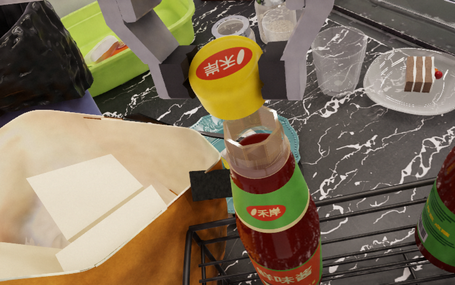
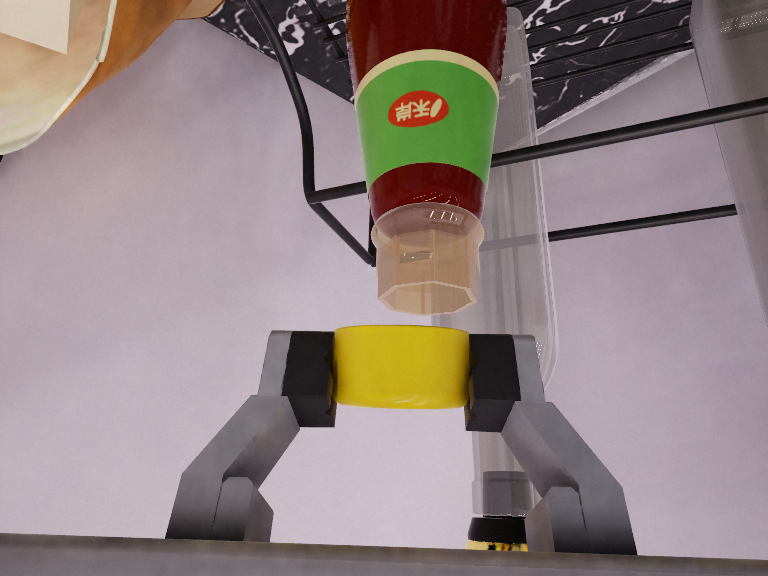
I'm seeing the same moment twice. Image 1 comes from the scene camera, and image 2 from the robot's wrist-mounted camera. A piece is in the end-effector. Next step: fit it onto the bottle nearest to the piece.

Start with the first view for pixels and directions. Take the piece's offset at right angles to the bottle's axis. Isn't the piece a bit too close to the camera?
No
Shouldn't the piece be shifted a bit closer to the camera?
Yes
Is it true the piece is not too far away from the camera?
No
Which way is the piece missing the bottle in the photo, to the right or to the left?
It's missing it to the left.
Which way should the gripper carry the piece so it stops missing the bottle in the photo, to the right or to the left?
It should carry it to the right.
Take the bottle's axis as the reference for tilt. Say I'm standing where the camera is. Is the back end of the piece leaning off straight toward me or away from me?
Toward
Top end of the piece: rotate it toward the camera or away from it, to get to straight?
Away
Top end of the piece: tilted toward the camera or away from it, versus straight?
Toward
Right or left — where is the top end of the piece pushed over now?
It is pushed over to the left.
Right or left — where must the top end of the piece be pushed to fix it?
It must be pushed to the right.
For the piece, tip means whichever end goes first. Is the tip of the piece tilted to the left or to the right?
The tip is tilted to the right.
